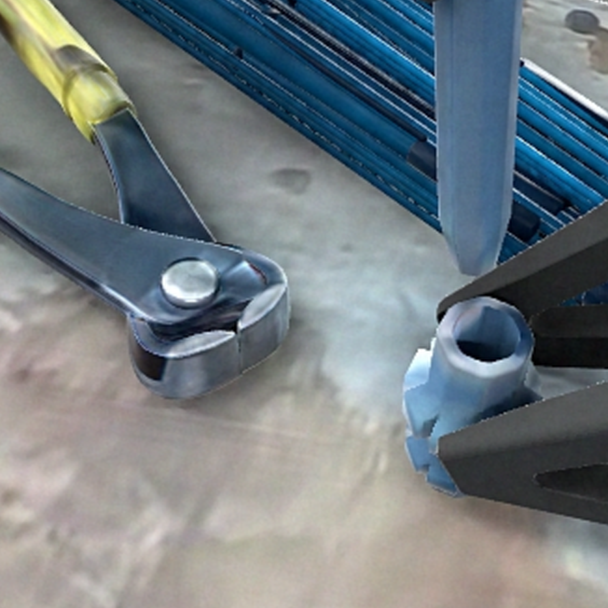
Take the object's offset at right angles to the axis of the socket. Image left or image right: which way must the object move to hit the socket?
Image right

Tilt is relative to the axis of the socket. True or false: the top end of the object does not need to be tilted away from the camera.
True

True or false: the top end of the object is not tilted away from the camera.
False

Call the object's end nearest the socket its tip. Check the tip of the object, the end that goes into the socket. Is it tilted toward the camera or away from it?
Toward the camera

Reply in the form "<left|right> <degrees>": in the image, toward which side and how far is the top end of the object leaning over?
left 7.3

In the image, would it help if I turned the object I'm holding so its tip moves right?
No

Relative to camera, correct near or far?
Near

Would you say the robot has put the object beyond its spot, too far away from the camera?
Yes

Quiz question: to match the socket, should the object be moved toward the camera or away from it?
Toward it
